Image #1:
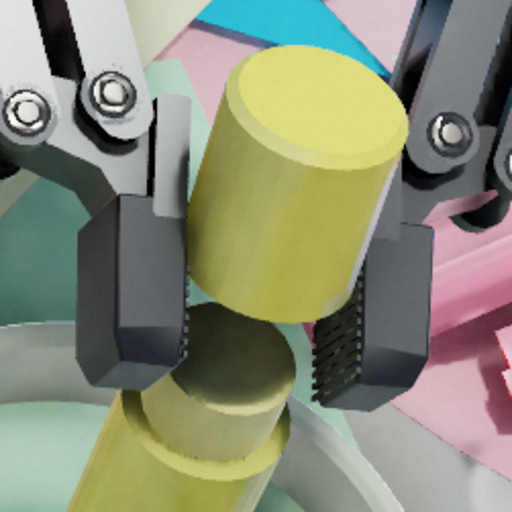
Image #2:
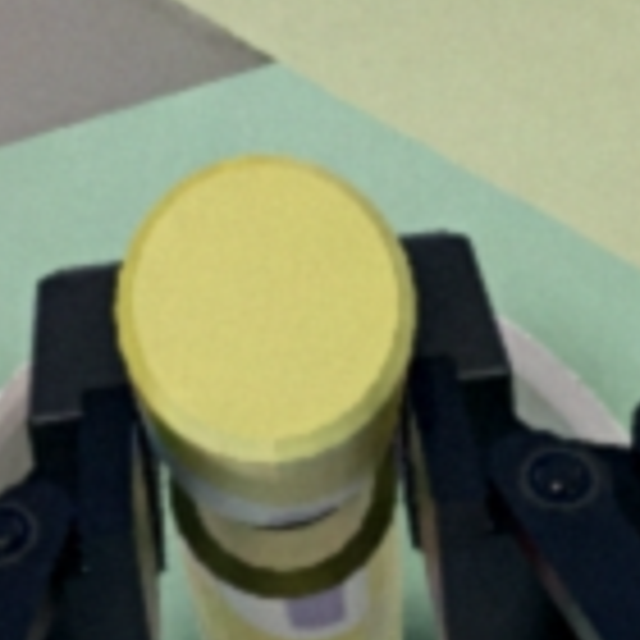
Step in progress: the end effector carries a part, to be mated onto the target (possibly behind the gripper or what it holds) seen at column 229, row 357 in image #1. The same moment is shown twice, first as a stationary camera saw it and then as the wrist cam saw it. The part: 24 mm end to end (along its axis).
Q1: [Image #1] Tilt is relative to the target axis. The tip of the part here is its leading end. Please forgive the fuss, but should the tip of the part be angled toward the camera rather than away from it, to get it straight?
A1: No
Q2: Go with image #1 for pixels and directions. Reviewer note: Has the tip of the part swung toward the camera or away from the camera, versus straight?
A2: The tip has swung 8° toward the camera.
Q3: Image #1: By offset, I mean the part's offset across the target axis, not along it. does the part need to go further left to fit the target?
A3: no
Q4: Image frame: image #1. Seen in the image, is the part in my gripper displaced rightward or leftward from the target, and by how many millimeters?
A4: Leftward, 0.8 mm
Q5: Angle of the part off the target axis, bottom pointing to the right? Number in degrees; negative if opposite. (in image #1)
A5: 5
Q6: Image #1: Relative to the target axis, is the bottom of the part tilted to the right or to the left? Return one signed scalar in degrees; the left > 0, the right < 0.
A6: -5
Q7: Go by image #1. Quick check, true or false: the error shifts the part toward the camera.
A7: False
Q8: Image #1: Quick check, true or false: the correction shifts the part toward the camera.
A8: True
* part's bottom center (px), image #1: [266, 260]
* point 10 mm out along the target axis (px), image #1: [253, 305]
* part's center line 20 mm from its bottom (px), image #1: [311, 126]
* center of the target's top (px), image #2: [277, 430]
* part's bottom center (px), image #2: [269, 381]
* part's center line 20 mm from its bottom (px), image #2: [265, 312]
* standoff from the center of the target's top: 15.7 mm
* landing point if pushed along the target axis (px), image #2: [279, 457]
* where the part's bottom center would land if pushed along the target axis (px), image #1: [228, 342]
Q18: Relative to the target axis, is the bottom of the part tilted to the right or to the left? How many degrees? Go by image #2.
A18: left, 1 degree
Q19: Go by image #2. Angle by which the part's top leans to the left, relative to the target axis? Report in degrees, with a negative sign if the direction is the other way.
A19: -1
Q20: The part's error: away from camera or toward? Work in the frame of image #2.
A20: Toward the camera.
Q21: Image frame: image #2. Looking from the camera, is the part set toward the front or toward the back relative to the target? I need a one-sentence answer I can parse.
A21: It is set toward the front.
